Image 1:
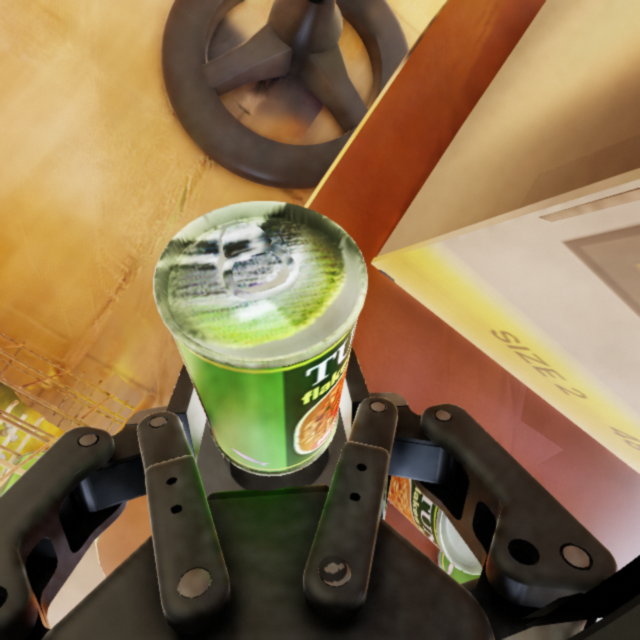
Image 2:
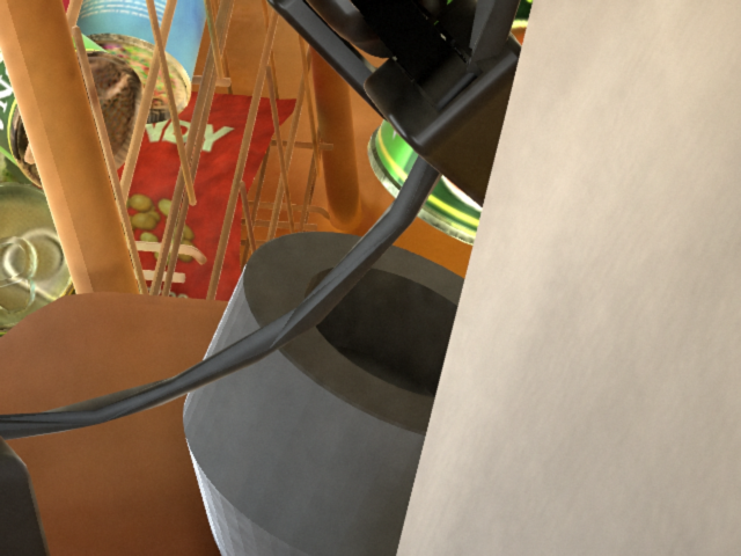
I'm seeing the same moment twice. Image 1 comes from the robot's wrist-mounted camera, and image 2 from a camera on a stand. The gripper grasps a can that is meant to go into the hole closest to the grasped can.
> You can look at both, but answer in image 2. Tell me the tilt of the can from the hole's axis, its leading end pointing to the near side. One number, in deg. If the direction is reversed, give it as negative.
-1
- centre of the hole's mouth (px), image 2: (404, 330)
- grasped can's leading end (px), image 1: (274, 410)

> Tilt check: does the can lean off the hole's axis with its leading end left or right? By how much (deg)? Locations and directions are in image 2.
1° left

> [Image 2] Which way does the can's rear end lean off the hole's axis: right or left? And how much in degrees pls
1° right
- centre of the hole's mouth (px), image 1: (277, 441)
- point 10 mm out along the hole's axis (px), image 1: (276, 433)
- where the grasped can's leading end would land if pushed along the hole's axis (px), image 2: (397, 332)

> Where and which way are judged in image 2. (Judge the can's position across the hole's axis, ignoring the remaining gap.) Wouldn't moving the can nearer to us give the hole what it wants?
No

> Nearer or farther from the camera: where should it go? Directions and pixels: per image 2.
farther
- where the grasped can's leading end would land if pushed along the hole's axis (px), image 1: (279, 446)
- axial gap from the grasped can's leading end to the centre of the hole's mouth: 43.7 mm
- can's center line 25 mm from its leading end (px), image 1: (272, 383)
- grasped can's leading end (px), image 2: (468, 190)
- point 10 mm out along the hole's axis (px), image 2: (419, 299)
